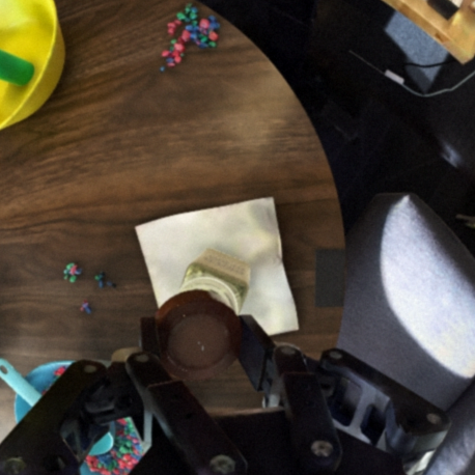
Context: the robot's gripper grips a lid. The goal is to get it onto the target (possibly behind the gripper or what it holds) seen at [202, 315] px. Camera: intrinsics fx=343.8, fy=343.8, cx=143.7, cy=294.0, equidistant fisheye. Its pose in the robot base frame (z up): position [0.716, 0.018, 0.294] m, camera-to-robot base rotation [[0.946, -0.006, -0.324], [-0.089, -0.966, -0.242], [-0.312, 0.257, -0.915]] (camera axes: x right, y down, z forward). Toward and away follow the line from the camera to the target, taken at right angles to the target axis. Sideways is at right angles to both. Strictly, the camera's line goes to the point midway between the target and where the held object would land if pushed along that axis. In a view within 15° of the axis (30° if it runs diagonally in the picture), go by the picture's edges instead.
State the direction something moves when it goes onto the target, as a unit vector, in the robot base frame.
[0.00, 0.00, -1.00]
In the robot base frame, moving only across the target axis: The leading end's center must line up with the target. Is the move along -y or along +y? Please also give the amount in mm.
+y, 0.2 mm
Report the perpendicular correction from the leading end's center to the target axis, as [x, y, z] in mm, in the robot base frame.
[-0.1, 0.2, 0.0]
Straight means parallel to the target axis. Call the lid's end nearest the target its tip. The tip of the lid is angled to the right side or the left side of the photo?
It is angled to the left side.
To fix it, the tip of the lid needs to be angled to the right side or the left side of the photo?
It needs to be angled to the right side.
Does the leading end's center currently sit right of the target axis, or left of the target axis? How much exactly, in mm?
right, 0.2 mm
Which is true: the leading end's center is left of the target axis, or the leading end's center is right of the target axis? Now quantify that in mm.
right, 0.2 mm
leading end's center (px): (195, 331)
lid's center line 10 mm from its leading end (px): (198, 340)
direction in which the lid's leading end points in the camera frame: [-0.02, -0.33, 0.94]
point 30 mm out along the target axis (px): (193, 334)
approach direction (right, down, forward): [0.31, -0.26, 0.91]
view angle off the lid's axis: 27°
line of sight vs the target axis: 20°
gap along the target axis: 25.9 mm
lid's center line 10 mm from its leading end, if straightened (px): (191, 339)
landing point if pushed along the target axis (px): (202, 315)
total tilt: 19°
